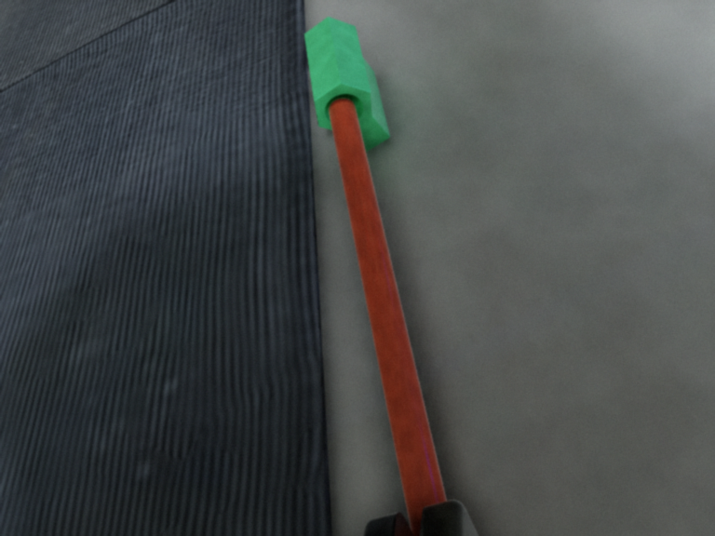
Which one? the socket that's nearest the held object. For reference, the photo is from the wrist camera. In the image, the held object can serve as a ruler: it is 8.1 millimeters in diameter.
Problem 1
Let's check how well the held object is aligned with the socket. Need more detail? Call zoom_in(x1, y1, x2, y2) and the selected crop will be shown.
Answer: zoom_in(300, 70, 410, 180)
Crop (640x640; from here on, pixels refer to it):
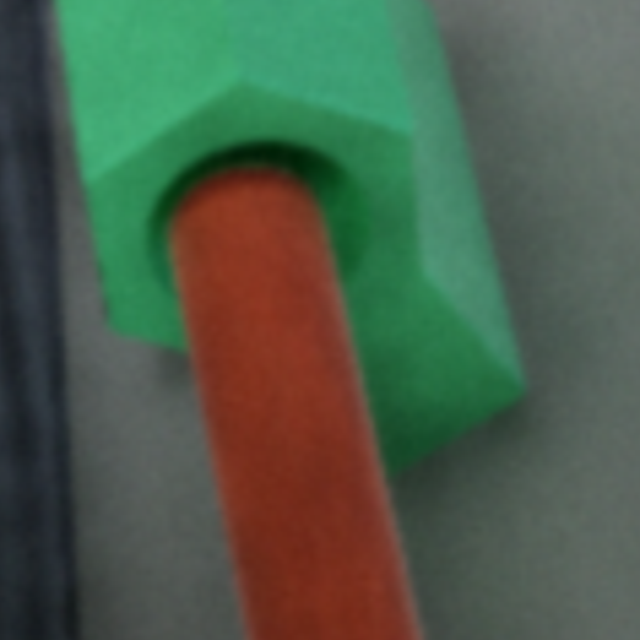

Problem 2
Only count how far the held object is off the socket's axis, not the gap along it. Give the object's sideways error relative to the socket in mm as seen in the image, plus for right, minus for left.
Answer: -0.6 mm

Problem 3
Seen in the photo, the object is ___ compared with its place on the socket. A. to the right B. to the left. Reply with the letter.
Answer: B

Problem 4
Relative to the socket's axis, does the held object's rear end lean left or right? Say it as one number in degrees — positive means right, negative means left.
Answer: 1

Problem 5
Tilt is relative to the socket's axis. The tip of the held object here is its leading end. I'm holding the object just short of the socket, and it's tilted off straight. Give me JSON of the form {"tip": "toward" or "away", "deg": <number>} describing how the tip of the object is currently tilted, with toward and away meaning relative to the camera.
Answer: {"tip": "toward", "deg": 4}

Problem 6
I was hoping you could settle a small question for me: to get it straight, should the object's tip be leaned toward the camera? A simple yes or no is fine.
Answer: No

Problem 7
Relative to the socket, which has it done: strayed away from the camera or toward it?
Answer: toward

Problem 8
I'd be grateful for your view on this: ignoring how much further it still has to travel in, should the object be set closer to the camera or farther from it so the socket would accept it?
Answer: farther

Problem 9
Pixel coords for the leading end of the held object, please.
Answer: (244, 221)

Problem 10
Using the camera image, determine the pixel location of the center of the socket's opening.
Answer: (258, 234)

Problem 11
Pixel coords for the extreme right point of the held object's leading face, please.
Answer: (321, 205)

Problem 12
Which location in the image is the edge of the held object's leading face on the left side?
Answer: (166, 237)

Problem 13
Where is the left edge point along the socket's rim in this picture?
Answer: (147, 256)

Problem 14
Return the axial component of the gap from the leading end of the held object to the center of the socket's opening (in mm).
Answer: 1.1 mm

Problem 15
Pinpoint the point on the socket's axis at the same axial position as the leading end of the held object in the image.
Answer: (261, 247)

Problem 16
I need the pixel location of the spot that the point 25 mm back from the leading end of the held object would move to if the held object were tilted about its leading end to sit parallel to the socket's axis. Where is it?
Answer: (307, 561)

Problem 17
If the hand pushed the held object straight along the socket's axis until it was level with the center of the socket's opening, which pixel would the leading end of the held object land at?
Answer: (241, 208)
